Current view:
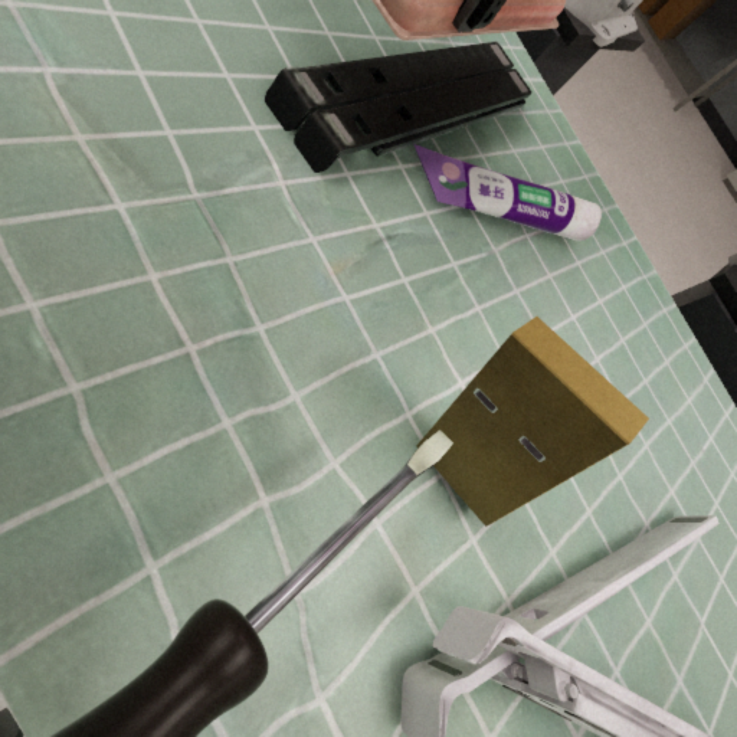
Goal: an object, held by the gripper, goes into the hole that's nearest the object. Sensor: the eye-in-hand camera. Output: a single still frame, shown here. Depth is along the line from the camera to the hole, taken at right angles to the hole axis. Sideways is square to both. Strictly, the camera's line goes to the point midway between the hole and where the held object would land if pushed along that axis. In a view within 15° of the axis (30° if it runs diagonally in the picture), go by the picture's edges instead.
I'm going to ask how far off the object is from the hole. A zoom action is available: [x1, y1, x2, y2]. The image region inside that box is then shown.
[390, 350, 540, 500]
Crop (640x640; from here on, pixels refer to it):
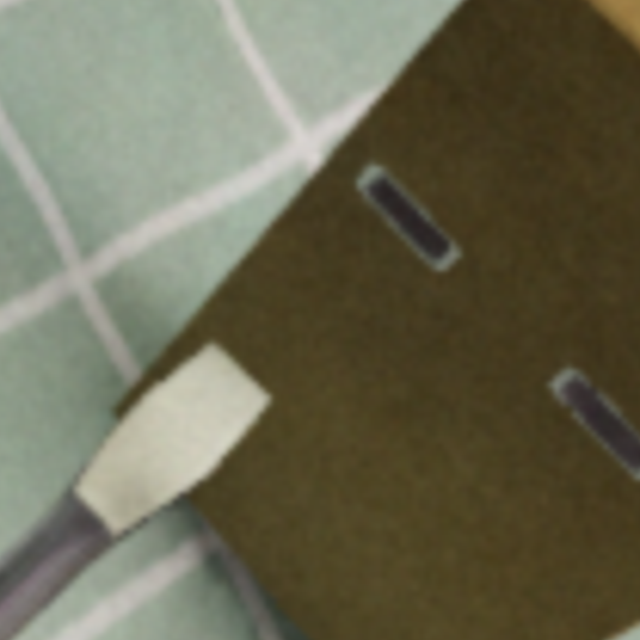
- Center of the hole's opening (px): (407, 217)
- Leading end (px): (240, 372)
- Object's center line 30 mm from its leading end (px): (56, 549)
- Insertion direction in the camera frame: [0.72, -0.41, 0.56]
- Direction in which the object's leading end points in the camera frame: [0.64, -0.40, 0.66]
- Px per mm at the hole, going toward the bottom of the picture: 9.9
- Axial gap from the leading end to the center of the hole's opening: 27.3 mm
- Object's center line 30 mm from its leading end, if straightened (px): (25, 543)
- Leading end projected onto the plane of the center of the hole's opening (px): (403, 243)
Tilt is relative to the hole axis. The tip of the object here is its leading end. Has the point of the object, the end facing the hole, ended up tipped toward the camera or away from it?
Away from it
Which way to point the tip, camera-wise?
Toward the camera.
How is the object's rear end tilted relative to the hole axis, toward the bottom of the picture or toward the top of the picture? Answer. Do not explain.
Down
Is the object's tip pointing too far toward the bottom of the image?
No
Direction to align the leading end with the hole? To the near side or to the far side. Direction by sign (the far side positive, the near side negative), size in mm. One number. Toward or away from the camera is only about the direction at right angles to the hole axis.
-2.9
